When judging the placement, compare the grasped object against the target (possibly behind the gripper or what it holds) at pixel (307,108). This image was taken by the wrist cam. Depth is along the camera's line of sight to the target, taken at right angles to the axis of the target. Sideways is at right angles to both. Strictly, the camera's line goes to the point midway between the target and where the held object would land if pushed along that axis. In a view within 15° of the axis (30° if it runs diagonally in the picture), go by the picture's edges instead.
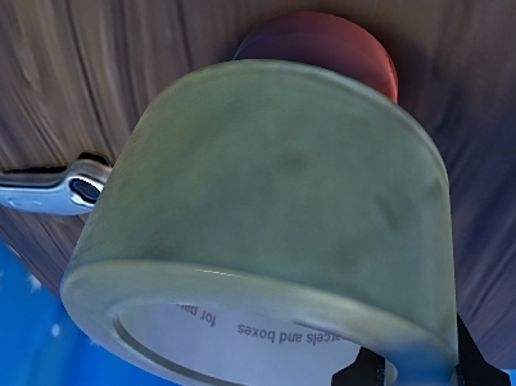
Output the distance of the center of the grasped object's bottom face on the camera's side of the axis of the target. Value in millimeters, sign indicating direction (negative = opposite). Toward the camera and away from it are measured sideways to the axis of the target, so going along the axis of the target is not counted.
-12

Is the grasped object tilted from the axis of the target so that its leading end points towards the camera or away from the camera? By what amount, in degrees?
away, 2°

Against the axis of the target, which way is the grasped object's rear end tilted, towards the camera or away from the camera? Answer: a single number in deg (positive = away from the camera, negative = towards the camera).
-2

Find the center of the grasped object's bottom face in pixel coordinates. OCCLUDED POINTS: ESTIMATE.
[285, 192]

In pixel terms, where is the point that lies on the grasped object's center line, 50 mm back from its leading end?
[259, 322]

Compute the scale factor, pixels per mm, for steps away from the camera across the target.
1.9

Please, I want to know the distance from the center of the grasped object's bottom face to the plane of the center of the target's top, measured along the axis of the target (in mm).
32 mm

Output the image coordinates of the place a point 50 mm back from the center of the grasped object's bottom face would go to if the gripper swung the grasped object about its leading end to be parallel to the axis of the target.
[258, 324]

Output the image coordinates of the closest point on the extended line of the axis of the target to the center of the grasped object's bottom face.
[290, 171]

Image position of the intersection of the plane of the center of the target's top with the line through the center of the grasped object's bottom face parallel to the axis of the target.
[301, 129]
